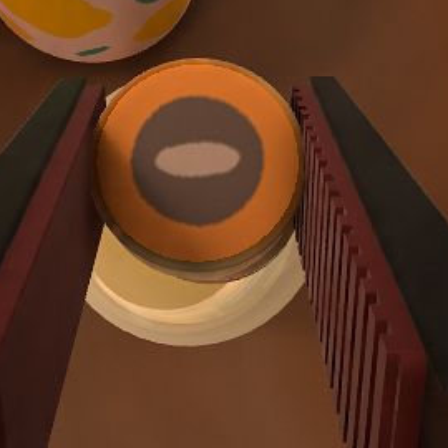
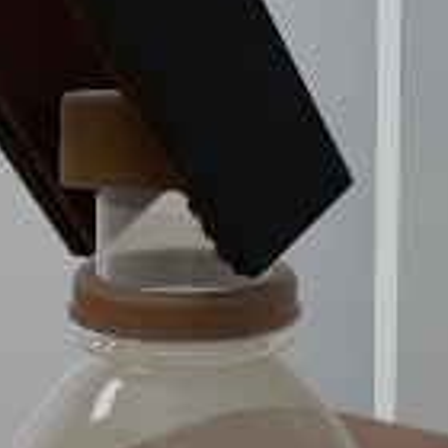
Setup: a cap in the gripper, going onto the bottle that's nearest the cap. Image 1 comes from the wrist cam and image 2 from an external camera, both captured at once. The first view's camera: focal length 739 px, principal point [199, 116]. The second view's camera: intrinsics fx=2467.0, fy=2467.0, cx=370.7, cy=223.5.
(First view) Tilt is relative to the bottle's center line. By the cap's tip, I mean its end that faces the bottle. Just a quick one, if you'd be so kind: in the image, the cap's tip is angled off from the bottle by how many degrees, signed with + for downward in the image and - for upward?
+5°
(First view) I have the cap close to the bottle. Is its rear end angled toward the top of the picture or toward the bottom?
Top
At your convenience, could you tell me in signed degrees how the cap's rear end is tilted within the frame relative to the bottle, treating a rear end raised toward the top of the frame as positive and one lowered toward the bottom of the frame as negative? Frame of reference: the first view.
+5°
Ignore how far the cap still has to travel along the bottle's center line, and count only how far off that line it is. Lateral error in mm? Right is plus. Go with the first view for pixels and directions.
-4.2 mm
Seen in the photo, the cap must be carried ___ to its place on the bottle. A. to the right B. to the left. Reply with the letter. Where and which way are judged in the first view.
A
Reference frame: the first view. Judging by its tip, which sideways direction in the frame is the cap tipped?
Right
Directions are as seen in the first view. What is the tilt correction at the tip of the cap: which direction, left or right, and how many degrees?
Left, 6°
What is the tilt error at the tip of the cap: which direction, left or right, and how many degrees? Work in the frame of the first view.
Right, 6°
